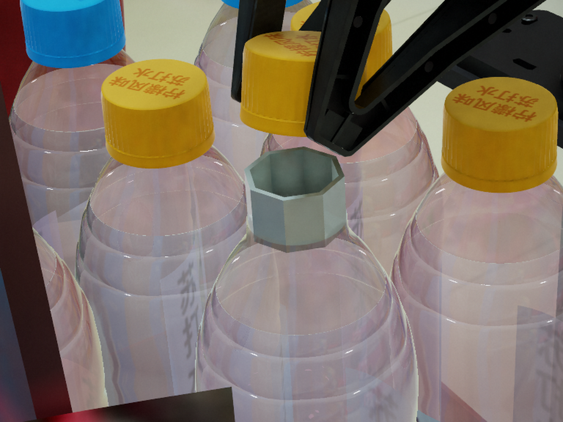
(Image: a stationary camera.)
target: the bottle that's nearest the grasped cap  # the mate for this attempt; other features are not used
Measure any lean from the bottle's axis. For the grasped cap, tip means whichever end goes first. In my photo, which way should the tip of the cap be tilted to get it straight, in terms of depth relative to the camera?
Away from the camera
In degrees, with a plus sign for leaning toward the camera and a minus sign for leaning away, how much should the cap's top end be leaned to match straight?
+13°
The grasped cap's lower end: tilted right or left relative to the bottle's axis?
Left
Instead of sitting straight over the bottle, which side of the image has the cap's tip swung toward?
Left
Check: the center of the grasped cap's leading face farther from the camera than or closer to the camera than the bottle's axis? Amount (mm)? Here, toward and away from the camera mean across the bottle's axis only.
Farther, 1.9 mm
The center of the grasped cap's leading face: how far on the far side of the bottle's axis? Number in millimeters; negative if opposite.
1.9
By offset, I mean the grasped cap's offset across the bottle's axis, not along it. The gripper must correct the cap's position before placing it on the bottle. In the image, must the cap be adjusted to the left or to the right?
To the left
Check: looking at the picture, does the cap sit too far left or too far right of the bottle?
Too far right
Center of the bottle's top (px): (293, 172)
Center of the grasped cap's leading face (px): (302, 118)
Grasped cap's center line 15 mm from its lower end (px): (304, 59)
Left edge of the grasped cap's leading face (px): (239, 116)
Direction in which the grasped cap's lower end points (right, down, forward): [-0.03, 0.94, 0.34]
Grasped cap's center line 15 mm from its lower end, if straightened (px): (299, 64)
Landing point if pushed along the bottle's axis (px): (305, 168)
